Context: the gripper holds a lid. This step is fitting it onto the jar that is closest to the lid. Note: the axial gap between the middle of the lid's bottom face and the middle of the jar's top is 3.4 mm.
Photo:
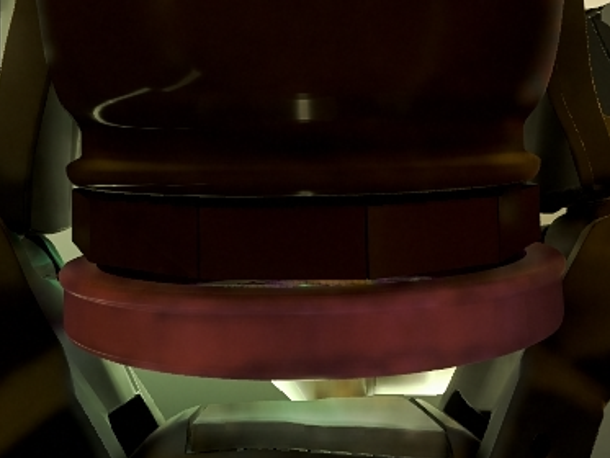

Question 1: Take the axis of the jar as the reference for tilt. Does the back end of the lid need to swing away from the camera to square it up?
Yes
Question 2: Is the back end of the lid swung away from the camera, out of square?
No
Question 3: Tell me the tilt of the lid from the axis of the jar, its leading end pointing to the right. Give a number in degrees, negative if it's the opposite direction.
-1
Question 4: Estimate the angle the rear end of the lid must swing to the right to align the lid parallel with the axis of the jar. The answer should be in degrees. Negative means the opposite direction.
-1
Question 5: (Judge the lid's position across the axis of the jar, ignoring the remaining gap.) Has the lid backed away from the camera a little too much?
Yes
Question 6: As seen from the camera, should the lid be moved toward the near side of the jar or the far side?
near
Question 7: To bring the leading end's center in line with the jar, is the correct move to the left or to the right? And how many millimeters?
left, 1 mm
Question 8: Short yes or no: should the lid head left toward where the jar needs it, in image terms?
Yes
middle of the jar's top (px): [303, 230]
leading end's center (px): [310, 250]
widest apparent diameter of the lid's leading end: 507 px
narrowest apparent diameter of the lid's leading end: 66 px
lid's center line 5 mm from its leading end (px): [311, 287]
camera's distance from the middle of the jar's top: 9.3 cm
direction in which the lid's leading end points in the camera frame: [-0.03, -0.99, 0.14]
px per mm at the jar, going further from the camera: 1.2
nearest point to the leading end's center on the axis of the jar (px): [303, 255]
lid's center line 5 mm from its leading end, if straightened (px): [310, 286]
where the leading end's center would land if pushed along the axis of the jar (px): [309, 225]
